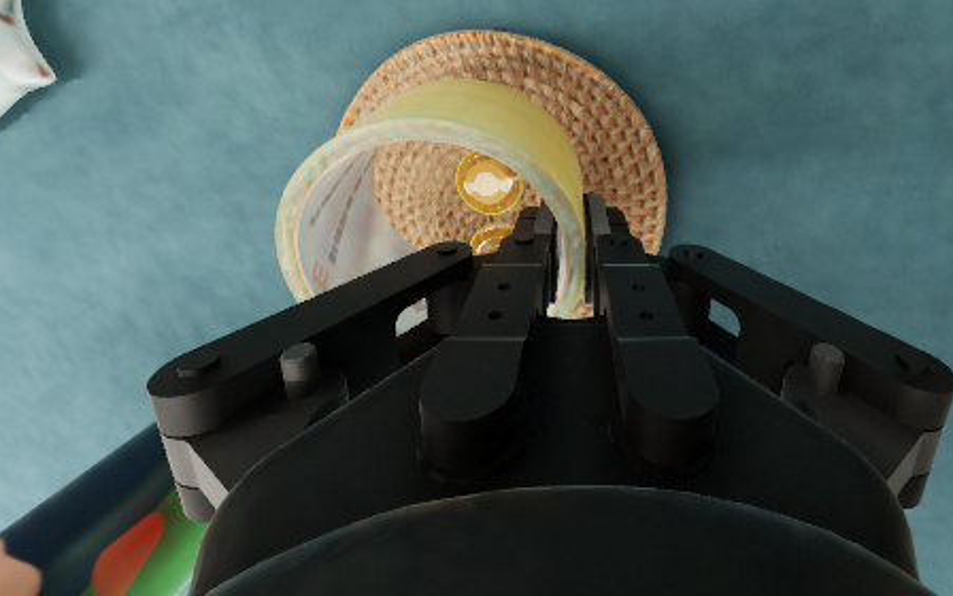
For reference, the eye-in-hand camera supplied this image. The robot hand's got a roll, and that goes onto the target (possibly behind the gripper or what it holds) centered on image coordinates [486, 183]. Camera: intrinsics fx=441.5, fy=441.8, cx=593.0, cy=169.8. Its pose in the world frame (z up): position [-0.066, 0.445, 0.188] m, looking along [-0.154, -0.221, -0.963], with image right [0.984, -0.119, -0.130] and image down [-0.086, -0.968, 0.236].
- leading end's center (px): x=472, y=188
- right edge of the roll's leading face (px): x=582, y=184
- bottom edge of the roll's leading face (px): x=482, y=279
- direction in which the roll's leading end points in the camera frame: [-0.05, -0.39, 0.92]
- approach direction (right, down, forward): [0.13, -0.24, 0.96]
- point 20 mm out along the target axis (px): x=467, y=197
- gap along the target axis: 10.7 mm
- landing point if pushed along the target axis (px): x=482, y=181
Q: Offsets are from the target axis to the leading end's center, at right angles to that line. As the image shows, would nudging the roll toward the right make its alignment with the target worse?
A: No
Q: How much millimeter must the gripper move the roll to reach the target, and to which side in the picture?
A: 1.9 mm to the right
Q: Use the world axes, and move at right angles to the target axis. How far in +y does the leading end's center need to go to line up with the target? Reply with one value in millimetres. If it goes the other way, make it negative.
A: -1.0
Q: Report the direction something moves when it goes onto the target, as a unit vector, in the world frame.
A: [0.00, 0.00, -1.00]
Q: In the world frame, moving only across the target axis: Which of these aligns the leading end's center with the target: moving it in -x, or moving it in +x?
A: +x
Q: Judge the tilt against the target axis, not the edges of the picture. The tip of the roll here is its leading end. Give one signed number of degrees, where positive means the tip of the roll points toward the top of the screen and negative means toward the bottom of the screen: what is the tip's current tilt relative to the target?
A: 9.0
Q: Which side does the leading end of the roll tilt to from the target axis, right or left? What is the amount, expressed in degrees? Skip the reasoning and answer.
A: left, 10.1°
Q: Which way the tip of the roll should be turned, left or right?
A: It should be turned to the right.
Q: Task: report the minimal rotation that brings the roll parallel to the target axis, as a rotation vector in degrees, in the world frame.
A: [-10, -9, 0]
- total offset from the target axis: 2.0 mm
